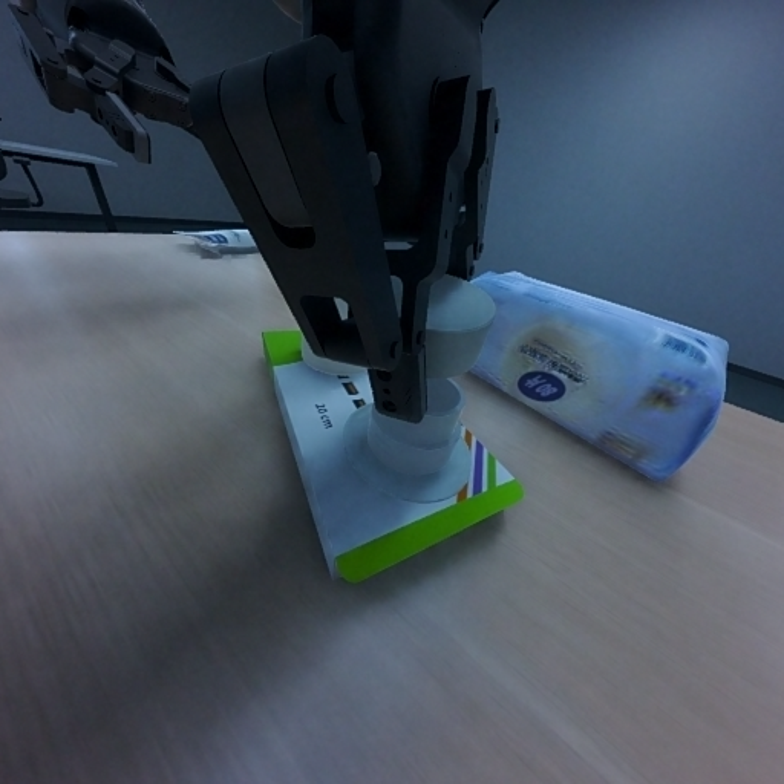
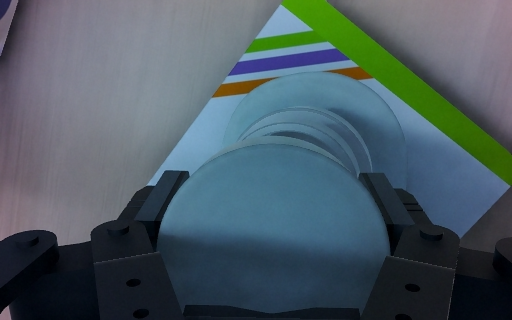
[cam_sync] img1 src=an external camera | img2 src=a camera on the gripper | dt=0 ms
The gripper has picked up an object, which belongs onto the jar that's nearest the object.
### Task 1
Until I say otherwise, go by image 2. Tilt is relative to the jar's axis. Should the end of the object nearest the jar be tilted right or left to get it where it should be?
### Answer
right
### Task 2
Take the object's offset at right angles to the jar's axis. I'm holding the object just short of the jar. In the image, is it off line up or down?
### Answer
down
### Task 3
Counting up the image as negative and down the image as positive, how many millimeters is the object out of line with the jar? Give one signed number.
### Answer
+6.8 mm
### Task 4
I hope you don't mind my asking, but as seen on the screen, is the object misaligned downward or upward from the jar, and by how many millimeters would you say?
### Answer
Downward, 6.8 mm
